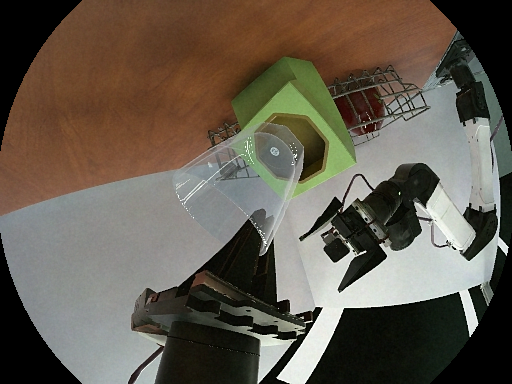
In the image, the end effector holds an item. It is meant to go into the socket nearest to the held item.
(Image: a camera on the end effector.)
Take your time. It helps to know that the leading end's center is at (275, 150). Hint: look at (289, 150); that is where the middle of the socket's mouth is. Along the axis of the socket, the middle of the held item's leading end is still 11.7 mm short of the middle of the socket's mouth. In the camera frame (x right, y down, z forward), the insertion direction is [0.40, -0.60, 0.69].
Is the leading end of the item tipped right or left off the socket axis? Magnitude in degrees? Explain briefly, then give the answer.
Leading end at (275, 150)
50 mm back along its center line: (247, 181)
If it were straight, that would be at (255, 177)
The difference has a component of 8.0 px left
At about 1.18 px/mm, that's 8.0 / 1.18 = 6.8 mm
Its rear end leans asin(6.8 / 50) = 8° that way, so its leading end points right
Answer: right, 8 deg
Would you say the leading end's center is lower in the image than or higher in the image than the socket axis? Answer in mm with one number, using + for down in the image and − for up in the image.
-2.7
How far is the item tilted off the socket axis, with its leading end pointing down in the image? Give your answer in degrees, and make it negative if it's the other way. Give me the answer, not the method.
-7
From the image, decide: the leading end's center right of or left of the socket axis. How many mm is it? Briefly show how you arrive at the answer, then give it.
Leading end at (275, 150), socket at (289, 150)
Gap along the axis ≈ 11.7 mm
Pushed straight in, it lands at (279, 145)
Its miss has a component of 11.0 px left
Scale that way ≈ 0.94 px/mm
Offset = 11.0 / 0.94 = 11.7 mm
Answer: left, 11.7 mm
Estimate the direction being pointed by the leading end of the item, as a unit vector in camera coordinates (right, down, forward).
[0.52, -0.65, 0.56]
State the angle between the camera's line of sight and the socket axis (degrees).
29 deg
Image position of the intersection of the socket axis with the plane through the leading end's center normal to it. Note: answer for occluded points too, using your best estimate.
(286, 155)
